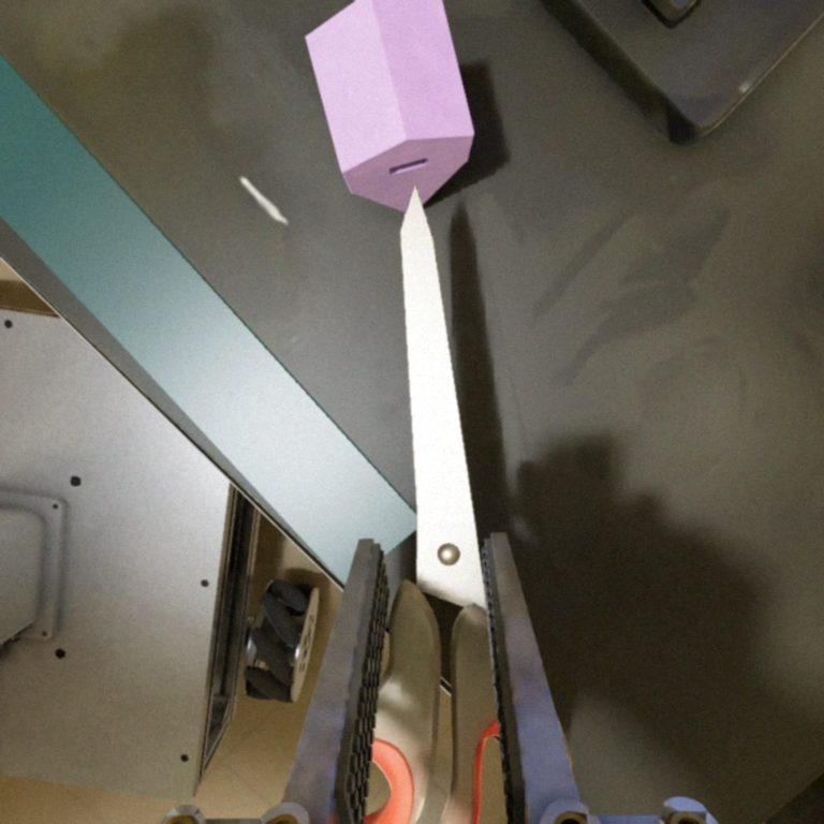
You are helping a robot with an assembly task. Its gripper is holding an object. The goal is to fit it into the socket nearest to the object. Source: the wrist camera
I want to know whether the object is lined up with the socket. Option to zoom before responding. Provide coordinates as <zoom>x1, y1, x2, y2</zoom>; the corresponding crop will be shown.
<zoom>330, 110, 520, 300</zoom>
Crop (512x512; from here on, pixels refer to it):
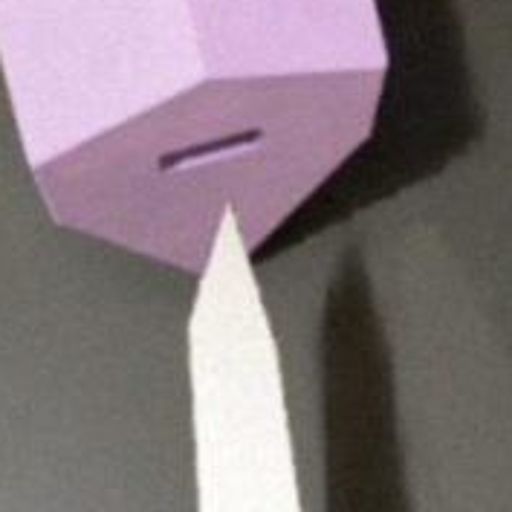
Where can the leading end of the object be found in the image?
[228, 198]
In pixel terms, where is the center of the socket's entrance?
[211, 151]
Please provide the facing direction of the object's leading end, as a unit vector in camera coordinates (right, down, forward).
[-0.03, -0.99, -0.11]
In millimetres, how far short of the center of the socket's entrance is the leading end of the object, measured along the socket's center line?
6 mm
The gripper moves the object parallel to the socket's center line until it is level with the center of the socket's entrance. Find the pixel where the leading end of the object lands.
[214, 142]
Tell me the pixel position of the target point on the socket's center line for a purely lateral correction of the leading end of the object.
[225, 206]
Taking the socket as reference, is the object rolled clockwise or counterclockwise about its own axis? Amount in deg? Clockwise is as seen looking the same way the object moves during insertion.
counterclockwise, 3°
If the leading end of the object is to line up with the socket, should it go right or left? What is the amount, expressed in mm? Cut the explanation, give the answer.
left, 1 mm
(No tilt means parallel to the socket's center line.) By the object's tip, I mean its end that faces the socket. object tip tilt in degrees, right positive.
13
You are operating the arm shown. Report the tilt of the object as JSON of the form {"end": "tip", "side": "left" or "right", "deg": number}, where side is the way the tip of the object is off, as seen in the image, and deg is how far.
{"end": "tip", "side": "right", "deg": 13}
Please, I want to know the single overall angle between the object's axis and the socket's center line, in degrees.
13°
